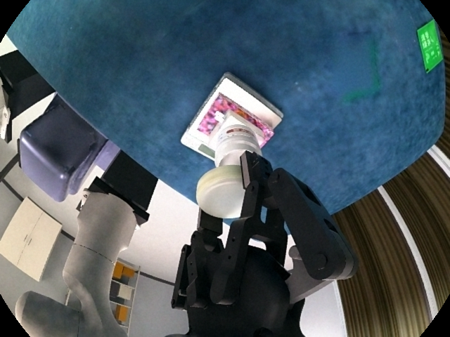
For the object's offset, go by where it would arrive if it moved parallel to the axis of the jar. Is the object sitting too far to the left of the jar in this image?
Yes

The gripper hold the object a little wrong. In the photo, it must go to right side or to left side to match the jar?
Right side

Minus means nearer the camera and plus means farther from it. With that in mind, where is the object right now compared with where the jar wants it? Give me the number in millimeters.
-3 mm

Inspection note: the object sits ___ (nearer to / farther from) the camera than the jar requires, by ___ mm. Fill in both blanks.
Nearer to, 3 mm

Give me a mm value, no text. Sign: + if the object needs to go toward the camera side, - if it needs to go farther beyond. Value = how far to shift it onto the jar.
-3

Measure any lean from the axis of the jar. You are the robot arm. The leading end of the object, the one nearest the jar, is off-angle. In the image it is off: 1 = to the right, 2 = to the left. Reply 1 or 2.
2

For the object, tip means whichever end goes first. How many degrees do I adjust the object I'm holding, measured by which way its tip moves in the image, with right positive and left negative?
3°

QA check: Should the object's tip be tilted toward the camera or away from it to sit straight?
The tip should be tilted 3° away from the camera.

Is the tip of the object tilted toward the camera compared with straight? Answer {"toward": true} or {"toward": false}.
{"toward": true}

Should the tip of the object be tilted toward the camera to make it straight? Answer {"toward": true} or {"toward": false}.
{"toward": false}
